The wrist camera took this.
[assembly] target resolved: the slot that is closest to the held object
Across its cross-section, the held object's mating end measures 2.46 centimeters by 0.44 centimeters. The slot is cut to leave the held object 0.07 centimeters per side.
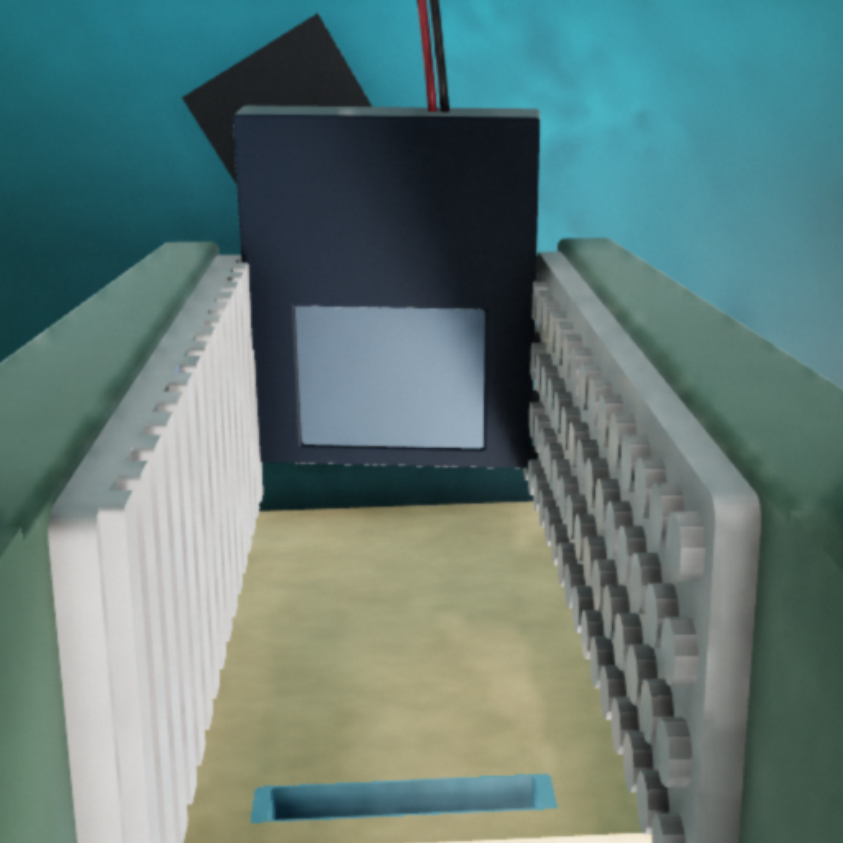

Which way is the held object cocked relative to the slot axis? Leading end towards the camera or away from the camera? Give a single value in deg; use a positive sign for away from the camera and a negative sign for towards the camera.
7
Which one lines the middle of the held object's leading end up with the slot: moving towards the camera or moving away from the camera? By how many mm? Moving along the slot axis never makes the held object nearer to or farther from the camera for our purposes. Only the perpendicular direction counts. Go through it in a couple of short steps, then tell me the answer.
Leading end at [394, 455], slot at [404, 797]
Gap along the axis ≈ 34.6 mm
Pushed straight in, it lands at [405, 795]
Its miss has a component of 2.2 px away from the camera
Scale that way ≈ 5.39 px/mm
Offset = 2.2 / 5.39 = 0.4 mm
Final answer: 0.4 mm towards
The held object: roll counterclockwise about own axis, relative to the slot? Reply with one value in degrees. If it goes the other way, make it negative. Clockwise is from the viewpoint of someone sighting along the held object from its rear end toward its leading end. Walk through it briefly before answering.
Across its leading end, its midline runs from [258, 452] to [531, 458]
Matched to the slot, that would run from [256, 458] to [530, 452]
So it's rolled about 7° clockwise
Final answer: -7
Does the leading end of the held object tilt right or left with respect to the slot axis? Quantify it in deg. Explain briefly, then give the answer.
Leading end at [394, 455]
30 mm back along its center line: [388, 116]
If it were straight, that would be at [382, 111]
The difference has a component of 5.0 px right
At about 12.17 px/mm, that's 5.0 / 12.17 = 0.4 mm
Its rear end leans asin(0.4 / 30) = 1° that way, so its leading end points left
Final answer: 1° left
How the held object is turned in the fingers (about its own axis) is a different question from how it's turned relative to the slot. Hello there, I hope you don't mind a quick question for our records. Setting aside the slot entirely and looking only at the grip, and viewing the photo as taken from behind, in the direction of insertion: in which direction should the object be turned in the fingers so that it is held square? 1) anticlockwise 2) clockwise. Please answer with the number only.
1
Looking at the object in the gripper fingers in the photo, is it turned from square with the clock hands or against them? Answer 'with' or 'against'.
with
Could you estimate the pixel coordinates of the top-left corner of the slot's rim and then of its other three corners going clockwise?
[271, 787], [534, 775], [541, 807], [267, 820]
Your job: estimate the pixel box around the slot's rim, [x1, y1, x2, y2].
[267, 775, 541, 820]
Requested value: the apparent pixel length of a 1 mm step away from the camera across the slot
5.4
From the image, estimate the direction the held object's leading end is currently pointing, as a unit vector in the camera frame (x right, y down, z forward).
[0.00, 0.91, 0.41]
